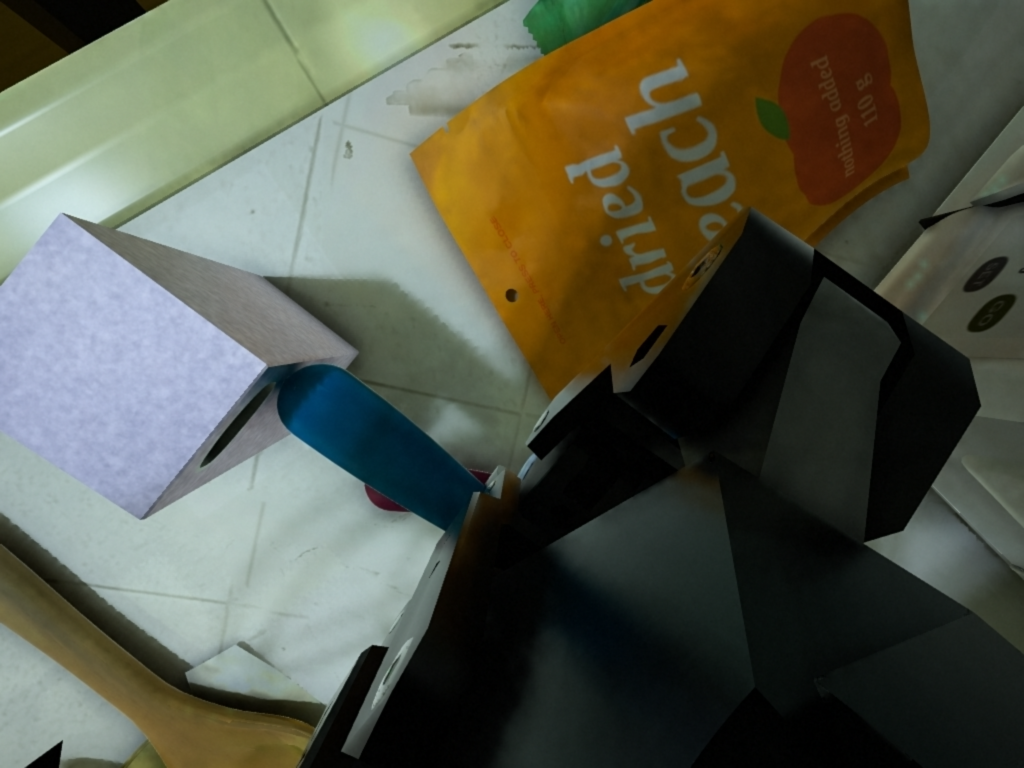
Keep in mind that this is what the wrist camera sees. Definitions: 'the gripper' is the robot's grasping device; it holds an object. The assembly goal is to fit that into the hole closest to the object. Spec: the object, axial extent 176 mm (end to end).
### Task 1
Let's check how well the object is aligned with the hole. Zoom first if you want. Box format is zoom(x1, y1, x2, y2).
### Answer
zoom(140, 190, 530, 580)
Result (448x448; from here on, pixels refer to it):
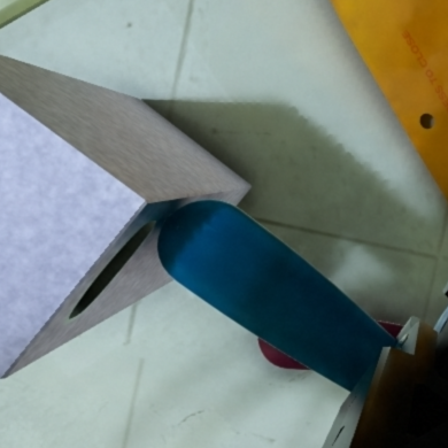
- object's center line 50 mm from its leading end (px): [336, 341]
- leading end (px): [168, 217]
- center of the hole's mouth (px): [112, 269]
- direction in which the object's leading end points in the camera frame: [-0.76, -0.63, -0.18]
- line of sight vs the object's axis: 79°
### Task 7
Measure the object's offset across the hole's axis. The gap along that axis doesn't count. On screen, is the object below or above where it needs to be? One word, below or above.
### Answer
above
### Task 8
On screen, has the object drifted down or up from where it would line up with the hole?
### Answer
Up
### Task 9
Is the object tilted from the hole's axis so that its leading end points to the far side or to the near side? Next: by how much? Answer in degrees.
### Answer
near side, 1°
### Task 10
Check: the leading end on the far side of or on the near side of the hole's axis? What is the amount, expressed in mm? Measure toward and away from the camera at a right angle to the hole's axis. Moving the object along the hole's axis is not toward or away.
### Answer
far side, 4 mm
